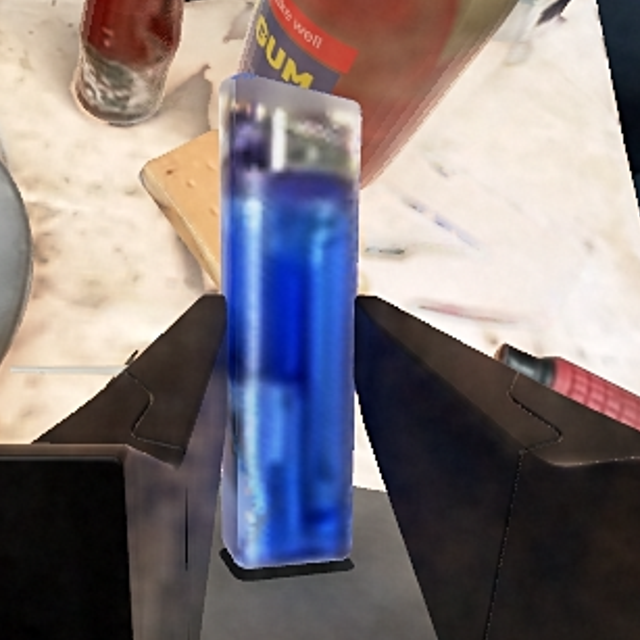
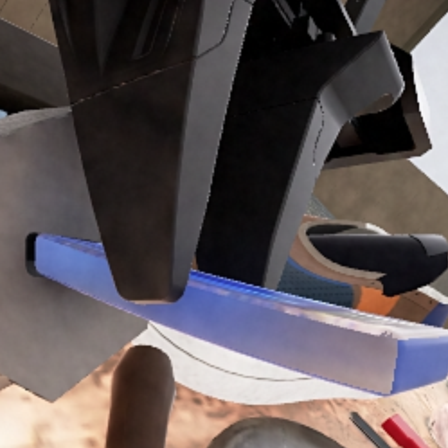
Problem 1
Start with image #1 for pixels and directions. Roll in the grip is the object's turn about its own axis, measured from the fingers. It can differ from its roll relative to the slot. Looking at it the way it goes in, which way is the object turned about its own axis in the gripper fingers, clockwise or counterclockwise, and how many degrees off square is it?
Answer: 9° counterclockwise
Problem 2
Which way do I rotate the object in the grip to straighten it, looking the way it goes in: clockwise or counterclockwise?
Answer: clockwise
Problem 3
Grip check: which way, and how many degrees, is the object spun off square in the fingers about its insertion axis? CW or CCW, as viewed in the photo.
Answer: CCW 9°
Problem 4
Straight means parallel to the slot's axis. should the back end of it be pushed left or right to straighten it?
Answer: right
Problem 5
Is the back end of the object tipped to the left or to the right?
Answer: left
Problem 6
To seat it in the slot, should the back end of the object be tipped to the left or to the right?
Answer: right
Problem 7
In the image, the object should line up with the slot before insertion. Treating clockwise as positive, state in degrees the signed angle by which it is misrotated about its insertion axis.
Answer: +2°
